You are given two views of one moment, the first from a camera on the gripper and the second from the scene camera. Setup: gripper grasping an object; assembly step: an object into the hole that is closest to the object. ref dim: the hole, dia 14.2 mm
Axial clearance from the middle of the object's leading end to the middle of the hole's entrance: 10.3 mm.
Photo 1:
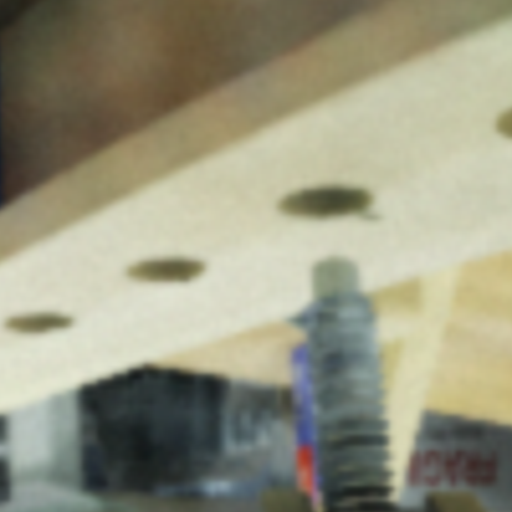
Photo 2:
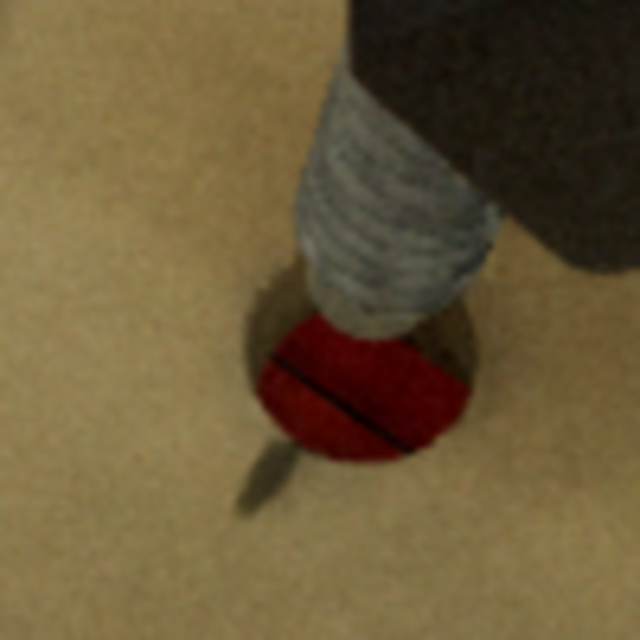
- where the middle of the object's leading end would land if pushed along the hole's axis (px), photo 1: (328, 202)
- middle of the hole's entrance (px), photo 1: (326, 203)
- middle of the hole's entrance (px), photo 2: (362, 349)
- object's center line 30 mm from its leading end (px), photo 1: (353, 454)
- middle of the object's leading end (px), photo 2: (368, 284)
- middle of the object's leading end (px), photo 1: (334, 266)
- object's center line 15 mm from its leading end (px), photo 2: (413, 167)
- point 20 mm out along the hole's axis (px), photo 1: (338, 328)
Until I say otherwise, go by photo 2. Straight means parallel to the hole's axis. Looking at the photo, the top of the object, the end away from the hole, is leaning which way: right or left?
right
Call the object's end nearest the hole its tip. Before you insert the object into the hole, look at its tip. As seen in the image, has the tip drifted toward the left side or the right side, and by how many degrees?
The left side, 10 degrees
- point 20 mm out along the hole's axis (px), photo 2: (358, 209)
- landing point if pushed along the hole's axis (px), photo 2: (369, 352)
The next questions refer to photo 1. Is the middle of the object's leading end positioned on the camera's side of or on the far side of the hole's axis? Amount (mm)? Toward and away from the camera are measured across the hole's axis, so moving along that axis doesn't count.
camera's side, 0.4 mm
